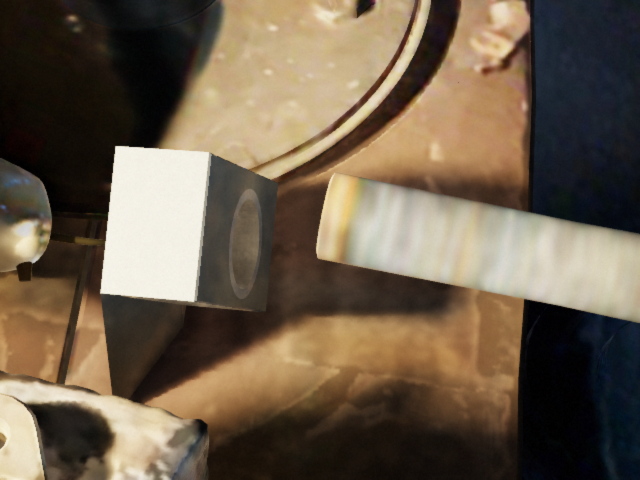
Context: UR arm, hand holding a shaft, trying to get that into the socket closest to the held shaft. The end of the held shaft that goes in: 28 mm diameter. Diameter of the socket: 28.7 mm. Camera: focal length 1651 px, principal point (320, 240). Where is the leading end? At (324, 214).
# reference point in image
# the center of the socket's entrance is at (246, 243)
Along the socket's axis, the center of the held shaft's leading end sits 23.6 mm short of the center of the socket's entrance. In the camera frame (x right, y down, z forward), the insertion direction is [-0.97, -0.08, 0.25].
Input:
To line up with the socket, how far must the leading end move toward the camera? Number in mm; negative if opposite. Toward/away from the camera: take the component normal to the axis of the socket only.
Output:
+5

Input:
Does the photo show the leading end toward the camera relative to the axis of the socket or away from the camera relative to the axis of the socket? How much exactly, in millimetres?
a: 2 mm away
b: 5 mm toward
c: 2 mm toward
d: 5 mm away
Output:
d

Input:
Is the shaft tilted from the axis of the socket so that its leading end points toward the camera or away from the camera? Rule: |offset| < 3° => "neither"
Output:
Toward

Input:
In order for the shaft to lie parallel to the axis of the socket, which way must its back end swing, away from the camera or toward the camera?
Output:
Toward
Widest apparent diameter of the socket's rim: 90 px
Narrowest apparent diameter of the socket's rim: 26 px
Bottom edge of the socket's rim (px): (242, 289)
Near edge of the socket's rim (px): (232, 243)
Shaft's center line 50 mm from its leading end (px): (479, 246)
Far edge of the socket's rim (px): (258, 244)
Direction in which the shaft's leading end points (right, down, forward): [-0.98, -0.20, 0.07]
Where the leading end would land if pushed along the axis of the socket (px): (253, 209)
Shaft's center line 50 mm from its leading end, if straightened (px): (480, 226)
